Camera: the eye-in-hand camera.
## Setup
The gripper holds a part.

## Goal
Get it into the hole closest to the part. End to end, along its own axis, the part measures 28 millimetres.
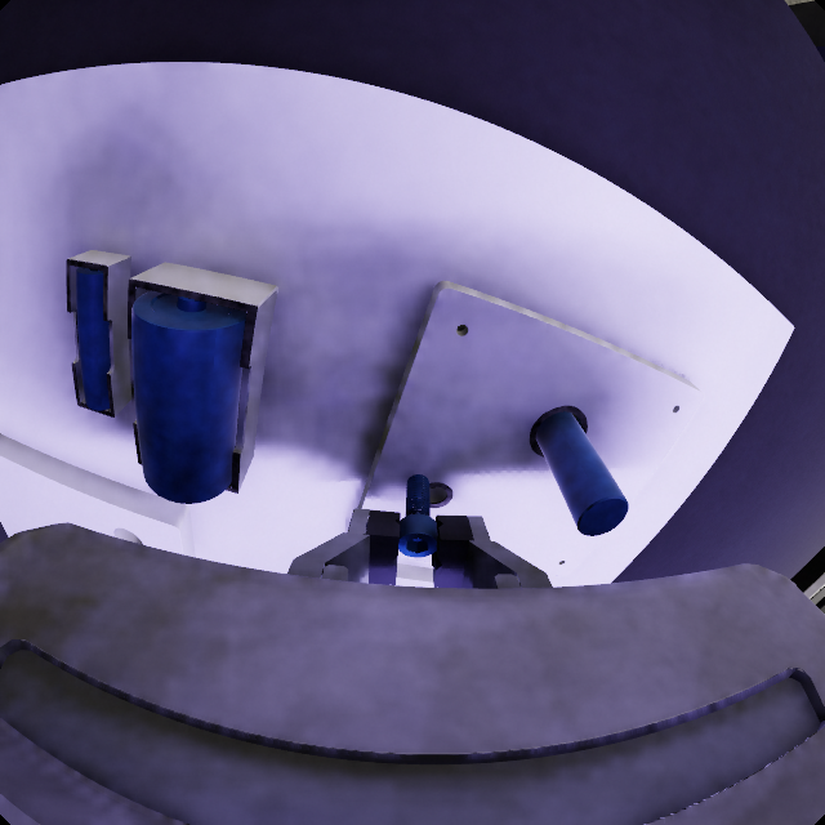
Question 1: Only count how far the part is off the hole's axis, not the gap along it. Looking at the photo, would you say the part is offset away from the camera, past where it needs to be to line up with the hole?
No
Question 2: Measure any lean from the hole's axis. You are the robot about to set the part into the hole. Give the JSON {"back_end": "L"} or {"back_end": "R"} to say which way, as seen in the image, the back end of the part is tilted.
{"back_end": "L"}
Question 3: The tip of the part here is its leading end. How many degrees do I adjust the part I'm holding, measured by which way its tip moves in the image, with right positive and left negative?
-4°
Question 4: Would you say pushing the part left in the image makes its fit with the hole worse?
Yes
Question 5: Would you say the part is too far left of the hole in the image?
Yes
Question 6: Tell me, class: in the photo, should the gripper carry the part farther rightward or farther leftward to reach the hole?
It should carry it farther rightward.
